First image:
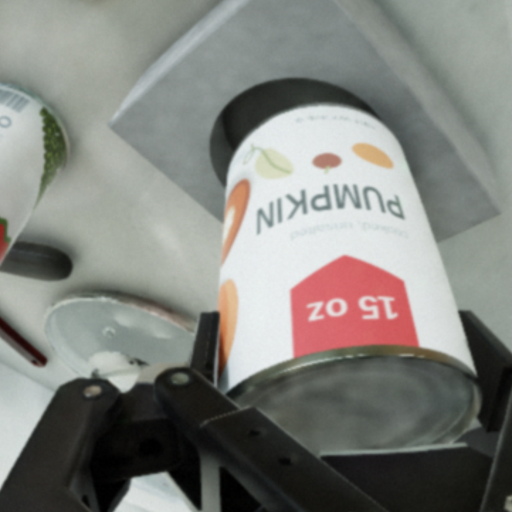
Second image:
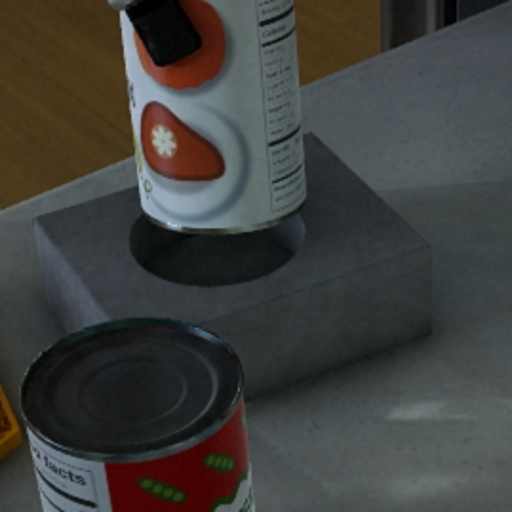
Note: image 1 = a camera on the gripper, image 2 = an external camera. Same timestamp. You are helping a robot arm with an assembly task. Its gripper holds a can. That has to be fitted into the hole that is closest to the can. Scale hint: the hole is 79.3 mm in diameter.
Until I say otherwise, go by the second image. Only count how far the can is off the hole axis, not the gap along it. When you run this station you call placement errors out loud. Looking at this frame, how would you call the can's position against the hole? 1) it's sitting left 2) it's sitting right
2
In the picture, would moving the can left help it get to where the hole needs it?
Yes
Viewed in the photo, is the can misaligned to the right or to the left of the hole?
Right
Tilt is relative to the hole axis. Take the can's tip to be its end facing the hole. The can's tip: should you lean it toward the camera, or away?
away
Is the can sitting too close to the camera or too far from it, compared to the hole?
Too far
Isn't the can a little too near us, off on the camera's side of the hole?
No
